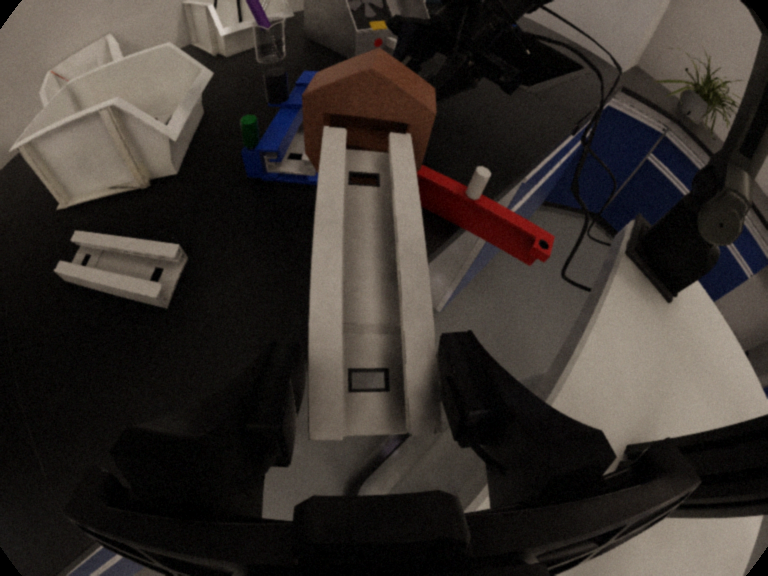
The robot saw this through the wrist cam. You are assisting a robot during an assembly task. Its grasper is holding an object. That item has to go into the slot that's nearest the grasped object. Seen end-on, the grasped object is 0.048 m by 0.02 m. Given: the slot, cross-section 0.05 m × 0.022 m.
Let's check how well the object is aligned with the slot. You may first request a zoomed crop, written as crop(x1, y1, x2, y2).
crop(140, 110, 560, 530)
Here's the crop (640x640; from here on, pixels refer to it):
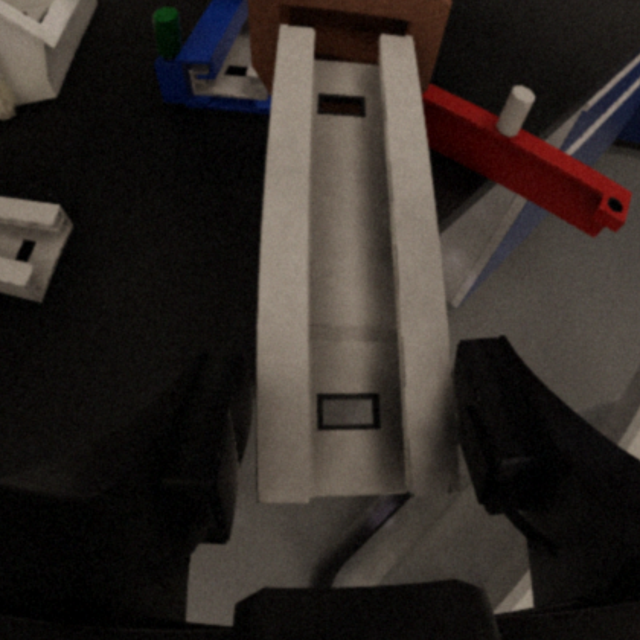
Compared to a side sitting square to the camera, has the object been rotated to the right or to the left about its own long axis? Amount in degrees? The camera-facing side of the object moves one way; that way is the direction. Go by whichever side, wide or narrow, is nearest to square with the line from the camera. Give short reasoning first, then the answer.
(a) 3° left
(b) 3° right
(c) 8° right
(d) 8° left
Across its leading end, its midline runs from (279, 43) to (406, 54)
Square to the camera, that would run from (279, 50) to (407, 48)
So it's rolled about 8° to the right
Final answer: c
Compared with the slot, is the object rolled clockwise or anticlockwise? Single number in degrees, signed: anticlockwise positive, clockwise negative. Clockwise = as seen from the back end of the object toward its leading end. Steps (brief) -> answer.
Across its leading end, its midline runs from (279, 43) to (406, 54)
Matched to the slot, that would run from (279, 46) to (407, 51)
So it's rolled about 3° clockwise
Final answer: -3
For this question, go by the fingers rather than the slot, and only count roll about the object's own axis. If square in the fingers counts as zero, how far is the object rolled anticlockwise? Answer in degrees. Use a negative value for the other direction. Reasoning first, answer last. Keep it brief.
Across its leading end, its midline runs from (279, 43) to (406, 54)
Square in the fingers, that would run from (279, 51) to (408, 47)
So it's rolled about 9° clockwise
Final answer: -9
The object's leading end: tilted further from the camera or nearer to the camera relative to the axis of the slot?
Nearer
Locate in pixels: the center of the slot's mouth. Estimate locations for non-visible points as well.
(343, 34)
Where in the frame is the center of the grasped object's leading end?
(343, 48)
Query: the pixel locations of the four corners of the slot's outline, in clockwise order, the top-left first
(279, 4), (412, 21), (402, 65), (279, 49)
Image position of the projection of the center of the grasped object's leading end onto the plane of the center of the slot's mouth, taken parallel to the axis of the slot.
(346, 34)
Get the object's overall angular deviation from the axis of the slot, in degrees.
10°
